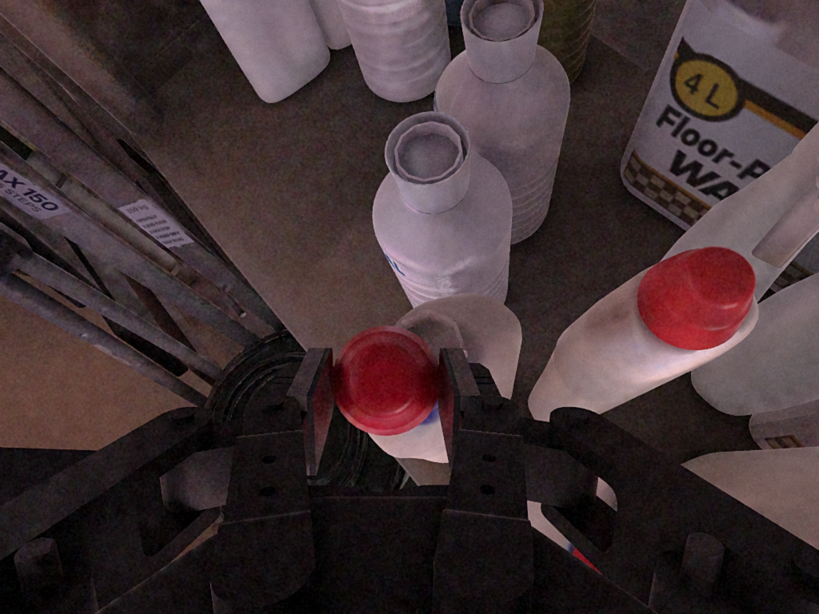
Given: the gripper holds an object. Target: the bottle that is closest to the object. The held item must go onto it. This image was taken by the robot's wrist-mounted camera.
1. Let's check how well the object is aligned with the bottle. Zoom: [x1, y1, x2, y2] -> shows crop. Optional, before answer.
[240, 290, 510, 560]
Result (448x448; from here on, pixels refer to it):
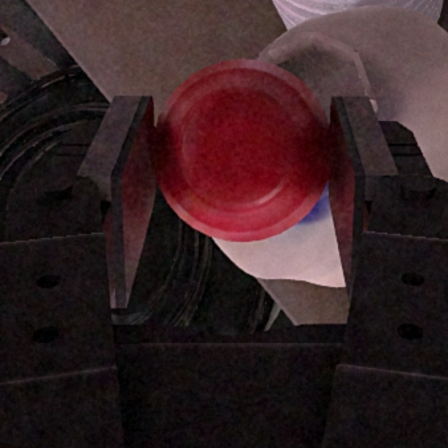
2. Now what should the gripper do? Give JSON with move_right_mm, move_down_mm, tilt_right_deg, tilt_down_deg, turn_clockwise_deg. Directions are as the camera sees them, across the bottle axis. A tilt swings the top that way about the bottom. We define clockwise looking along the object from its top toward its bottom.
{"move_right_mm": 10.7, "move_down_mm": -13.5, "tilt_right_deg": -10, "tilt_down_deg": -9, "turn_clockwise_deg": 0}
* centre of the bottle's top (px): (305, 93)
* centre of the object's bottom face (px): (242, 149)
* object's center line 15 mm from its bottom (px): (240, 149)
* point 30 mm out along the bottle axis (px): (283, 57)
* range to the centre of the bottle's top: 18.1 cm
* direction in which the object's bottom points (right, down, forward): [-0.01, 0.14, 0.99]
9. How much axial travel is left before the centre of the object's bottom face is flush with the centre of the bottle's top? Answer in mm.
Unclear from nearly end-on: probably 6 to 25 mm. A side view would help.
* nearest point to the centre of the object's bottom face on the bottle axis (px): (296, 79)
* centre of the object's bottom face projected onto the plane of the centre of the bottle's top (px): (255, 159)
